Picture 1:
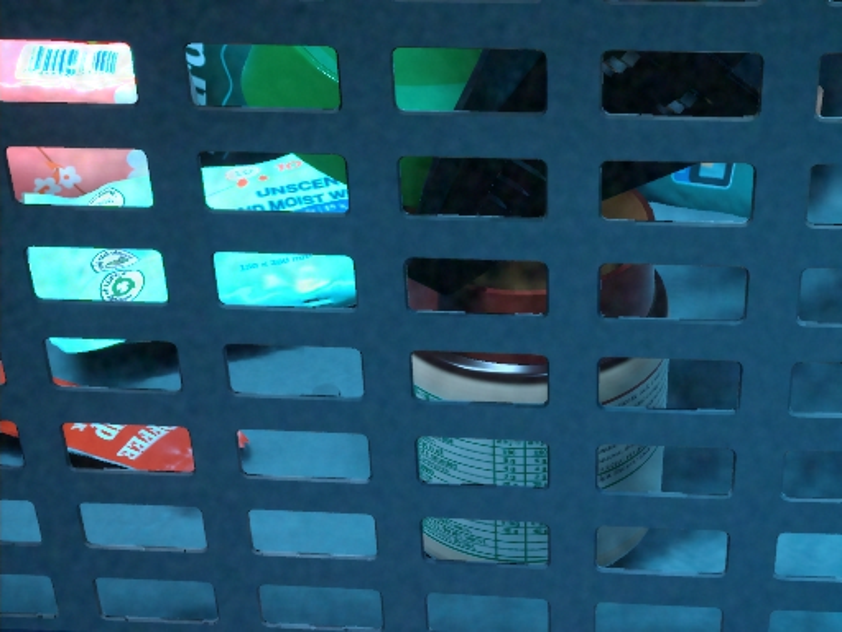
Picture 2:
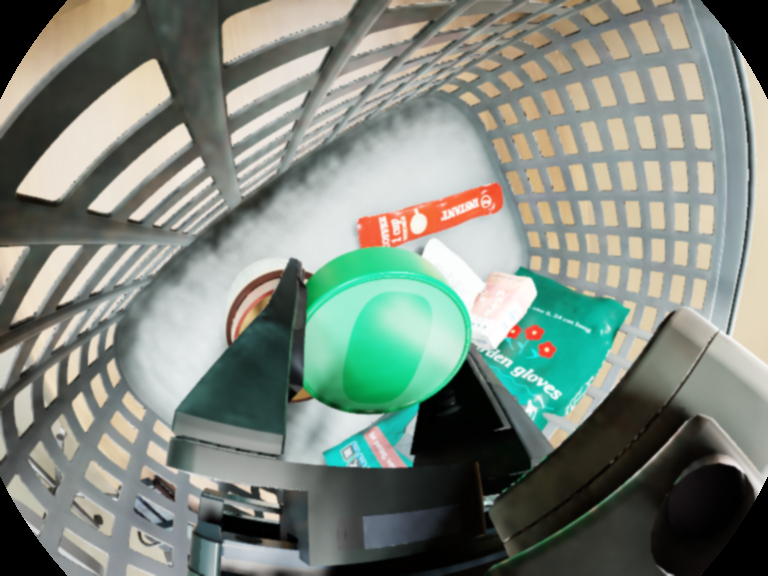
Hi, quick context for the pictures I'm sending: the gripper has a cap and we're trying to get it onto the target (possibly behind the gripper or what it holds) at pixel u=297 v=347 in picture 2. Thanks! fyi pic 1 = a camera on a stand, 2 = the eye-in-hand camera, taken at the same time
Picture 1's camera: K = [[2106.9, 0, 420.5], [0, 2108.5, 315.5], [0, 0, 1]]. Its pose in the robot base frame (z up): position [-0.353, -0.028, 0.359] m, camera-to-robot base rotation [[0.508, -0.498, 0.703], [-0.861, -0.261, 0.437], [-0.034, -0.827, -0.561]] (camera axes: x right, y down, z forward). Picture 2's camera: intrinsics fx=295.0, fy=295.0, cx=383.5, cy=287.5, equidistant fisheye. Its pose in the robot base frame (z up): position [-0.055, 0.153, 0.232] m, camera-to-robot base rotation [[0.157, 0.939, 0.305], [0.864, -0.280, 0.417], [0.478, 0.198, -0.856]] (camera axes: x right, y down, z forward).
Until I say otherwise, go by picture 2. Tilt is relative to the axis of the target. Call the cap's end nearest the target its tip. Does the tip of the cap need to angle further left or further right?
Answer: Further left

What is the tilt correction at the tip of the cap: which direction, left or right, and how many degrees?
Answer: Left, 17°

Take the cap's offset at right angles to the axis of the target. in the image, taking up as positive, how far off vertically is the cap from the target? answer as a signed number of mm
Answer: +14 mm

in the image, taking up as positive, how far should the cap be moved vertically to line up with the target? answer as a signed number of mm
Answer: -14 mm

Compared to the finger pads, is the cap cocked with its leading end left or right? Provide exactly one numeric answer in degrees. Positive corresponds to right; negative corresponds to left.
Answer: 0

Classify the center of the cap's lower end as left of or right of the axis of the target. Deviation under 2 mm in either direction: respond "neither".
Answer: Right

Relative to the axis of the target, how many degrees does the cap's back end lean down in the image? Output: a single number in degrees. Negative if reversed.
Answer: 15

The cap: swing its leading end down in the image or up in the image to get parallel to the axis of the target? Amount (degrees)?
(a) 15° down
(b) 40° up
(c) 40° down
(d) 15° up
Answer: a
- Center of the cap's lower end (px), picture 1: x=384, y=123
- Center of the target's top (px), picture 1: x=524, y=222
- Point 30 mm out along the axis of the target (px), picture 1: x=523, y=105
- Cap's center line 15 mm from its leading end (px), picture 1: x=407, y=67
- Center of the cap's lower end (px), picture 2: x=375, y=324
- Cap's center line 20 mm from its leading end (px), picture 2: x=385, y=356
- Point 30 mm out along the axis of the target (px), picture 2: x=316, y=378
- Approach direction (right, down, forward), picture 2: [-0.48, -0.20, 0.86]
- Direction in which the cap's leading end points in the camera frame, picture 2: [-0.19, -0.47, 0.86]
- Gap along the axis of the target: 22 mm
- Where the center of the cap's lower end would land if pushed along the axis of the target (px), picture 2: x=354, y=310
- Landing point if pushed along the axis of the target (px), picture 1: x=388, y=207

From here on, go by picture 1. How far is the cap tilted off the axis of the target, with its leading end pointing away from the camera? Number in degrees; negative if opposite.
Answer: 0
